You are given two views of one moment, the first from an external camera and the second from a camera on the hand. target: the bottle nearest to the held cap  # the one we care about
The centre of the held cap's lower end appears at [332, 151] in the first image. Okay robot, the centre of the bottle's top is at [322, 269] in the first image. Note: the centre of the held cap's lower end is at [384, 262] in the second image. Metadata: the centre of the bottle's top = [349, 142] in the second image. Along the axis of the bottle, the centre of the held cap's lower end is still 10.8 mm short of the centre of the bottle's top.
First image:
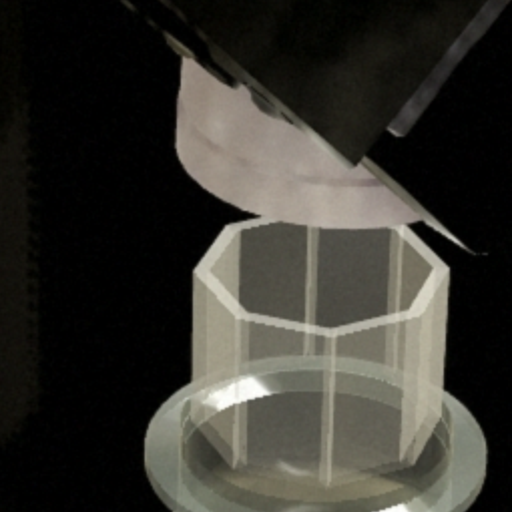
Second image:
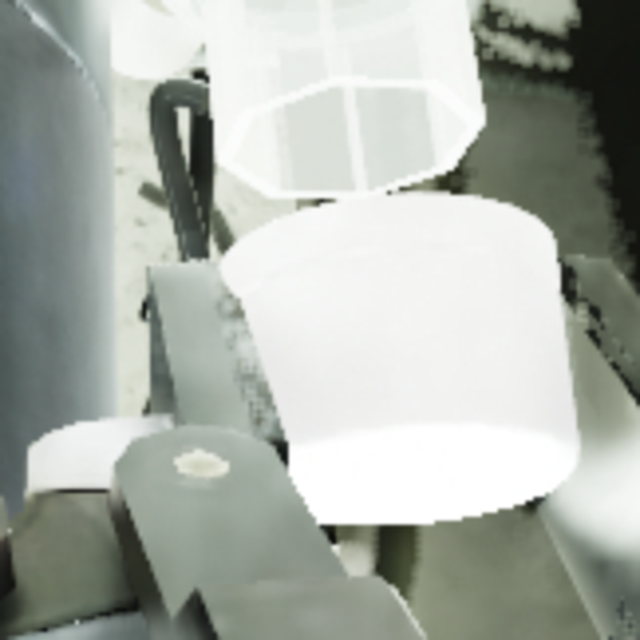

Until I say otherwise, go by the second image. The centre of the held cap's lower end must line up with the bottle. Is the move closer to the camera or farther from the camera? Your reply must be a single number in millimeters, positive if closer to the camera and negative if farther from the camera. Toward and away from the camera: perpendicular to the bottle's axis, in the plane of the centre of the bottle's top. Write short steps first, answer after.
The second image: leading end at [384, 262], bottle at [349, 142]
The first image: leading end at [332, 151], bottle at [322, 269]
Let g be the gap along the axis, d the offset away from the second image's camera, and s the offset to the right in the second image
s ≈ 1.7 mm
In the second image it looks 10.8 mm out along the axis: 0.89 g + 0.46 d = 10.8
In the first image it looks 0.6 mm across the axis (right is positive): 0.67 d - 0.74 s = 0.6
Solving: g = 10.7 mm, d = 2.8 mm
Answer: 2.8
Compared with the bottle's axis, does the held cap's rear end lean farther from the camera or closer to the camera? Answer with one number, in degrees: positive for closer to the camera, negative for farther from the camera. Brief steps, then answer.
If it were straight, the held cap would be seen about 66° from end-on
It's seen about 67° from end-on
Its rear end leans 67 - 66 = 1° farther from the camera, so its leading end points closer to the camera
Answer: -1
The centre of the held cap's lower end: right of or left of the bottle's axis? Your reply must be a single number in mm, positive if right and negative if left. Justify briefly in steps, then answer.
Leading end at [384, 262], bottle at [349, 142]
Gap along the axis ≈ 10.8 mm
Pushed straight on, it lands at [369, 153]
Its miss has a component of 18.8 px right
Scale that way ≈ 11.27 px/mm
Offset = 18.8 / 11.27 = 1.7 mm
Answer: 1.7
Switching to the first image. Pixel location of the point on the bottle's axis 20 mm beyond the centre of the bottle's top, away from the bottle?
[328, 78]
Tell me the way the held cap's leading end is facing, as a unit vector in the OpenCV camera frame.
[-0.09, 0.86, 0.51]
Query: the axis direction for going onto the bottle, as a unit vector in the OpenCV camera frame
[-0.05, 0.86, 0.51]
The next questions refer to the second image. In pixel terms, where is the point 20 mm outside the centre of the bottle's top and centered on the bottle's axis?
[376, 351]
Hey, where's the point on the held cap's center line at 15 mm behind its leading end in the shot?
[401, 427]
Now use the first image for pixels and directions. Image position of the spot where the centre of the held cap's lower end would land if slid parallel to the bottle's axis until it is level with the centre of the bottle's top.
[329, 252]
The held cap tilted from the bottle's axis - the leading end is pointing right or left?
left
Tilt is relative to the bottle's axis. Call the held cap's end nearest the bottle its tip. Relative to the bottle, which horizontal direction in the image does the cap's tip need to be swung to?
Right
